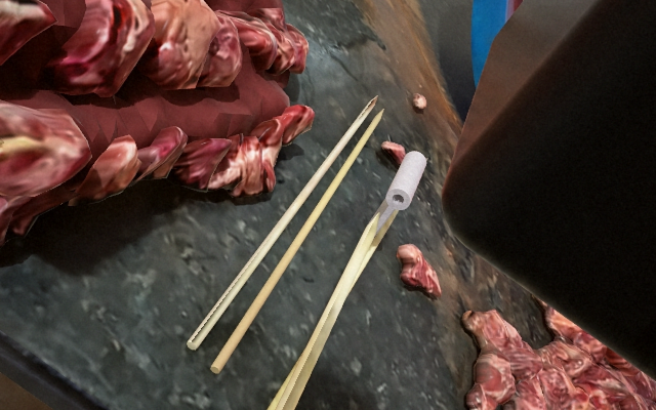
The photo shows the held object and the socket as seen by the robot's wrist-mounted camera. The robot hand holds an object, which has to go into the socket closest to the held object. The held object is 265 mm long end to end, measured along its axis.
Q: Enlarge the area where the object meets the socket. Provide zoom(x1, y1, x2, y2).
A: zoom(330, 150, 440, 260)
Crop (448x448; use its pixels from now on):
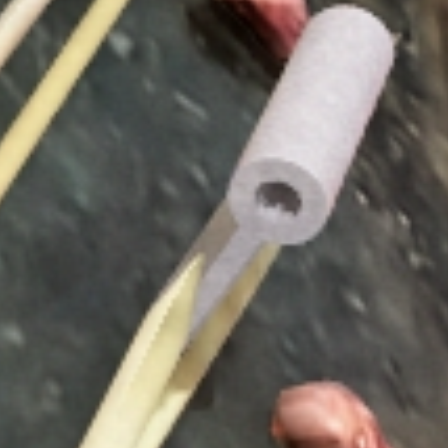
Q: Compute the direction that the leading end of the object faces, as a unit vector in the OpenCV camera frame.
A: [0.30, -0.47, 0.83]
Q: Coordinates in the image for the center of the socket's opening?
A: [277, 202]
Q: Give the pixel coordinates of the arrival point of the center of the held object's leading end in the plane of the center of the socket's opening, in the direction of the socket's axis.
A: [242, 170]
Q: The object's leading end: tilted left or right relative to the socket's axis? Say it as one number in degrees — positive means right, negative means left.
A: 0
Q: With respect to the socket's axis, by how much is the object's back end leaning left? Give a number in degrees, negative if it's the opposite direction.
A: 0
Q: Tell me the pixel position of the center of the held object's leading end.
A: [201, 255]
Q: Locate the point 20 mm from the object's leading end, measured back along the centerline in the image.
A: [155, 350]
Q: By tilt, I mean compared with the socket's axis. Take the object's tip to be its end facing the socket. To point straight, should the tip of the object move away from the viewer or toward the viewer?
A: toward
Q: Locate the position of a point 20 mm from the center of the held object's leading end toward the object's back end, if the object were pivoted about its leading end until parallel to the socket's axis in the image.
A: [149, 361]
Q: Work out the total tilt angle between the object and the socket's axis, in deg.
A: 4°
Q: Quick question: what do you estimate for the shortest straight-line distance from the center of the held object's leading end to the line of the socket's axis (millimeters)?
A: 5.4 mm
